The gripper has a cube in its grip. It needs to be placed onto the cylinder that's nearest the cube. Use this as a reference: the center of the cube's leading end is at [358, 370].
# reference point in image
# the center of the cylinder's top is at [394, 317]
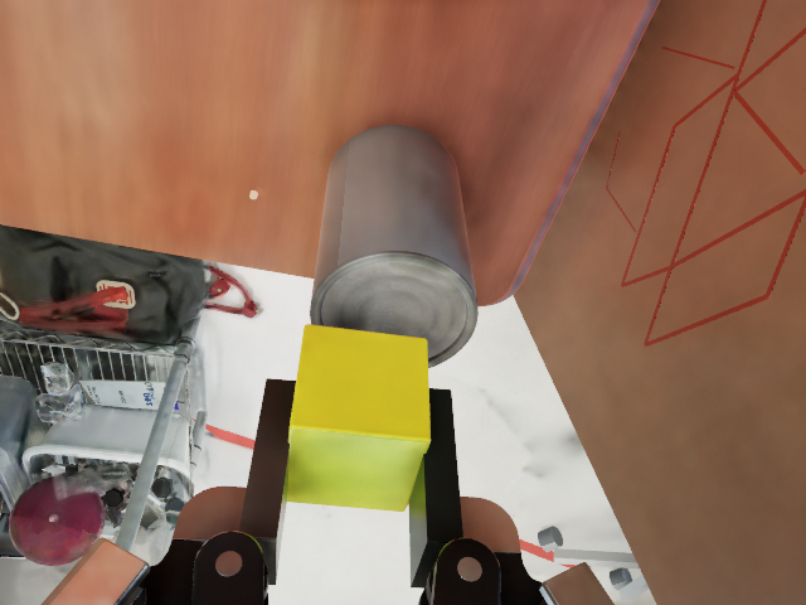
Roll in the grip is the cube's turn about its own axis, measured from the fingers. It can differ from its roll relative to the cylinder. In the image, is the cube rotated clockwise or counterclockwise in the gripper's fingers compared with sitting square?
clockwise
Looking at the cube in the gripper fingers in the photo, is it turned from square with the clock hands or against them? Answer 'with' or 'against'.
with
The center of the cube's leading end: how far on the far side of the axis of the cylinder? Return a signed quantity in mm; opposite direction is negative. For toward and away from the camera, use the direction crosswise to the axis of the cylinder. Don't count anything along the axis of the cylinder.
5
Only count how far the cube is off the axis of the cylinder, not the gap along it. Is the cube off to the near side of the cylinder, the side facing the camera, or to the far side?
far
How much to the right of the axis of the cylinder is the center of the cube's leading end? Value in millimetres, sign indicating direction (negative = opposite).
-9
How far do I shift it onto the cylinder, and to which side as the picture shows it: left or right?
9 mm to the right
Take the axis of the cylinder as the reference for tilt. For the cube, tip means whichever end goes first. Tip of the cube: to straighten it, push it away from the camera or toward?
Away
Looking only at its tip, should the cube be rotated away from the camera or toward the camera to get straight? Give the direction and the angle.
Away from the camera, 2°
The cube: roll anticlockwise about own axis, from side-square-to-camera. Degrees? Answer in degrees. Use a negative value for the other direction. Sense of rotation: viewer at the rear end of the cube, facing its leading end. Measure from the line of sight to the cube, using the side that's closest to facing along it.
-5
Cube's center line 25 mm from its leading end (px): [353, 458]
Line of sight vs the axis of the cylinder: 44°
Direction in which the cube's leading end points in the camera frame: [0.00, -0.70, 0.71]
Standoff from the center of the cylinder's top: 14 mm
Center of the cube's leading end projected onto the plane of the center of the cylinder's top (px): [360, 331]
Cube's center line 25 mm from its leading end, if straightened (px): [354, 456]
